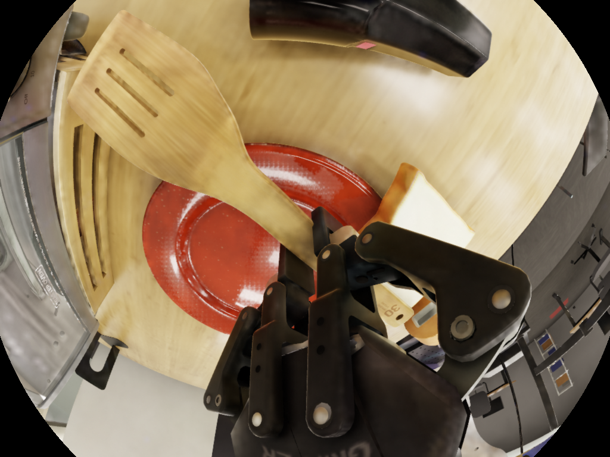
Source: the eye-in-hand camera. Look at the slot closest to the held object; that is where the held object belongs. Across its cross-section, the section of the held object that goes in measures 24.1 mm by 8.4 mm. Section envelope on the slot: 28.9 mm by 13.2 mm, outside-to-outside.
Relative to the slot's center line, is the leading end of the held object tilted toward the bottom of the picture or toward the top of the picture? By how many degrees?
up, 1 degree

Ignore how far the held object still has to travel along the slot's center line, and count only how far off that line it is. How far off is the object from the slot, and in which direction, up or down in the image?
5 mm down
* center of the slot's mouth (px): (426, 313)
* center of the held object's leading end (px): (404, 319)
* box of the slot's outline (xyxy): [412, 299, 441, 326]
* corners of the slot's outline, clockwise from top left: (412, 317), (434, 299), (441, 308), (418, 326)
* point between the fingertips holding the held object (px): (312, 230)
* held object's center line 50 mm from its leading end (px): (381, 299)
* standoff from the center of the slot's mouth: 21 mm
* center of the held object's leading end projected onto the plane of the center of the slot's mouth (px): (412, 325)
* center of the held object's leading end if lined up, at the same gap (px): (420, 305)
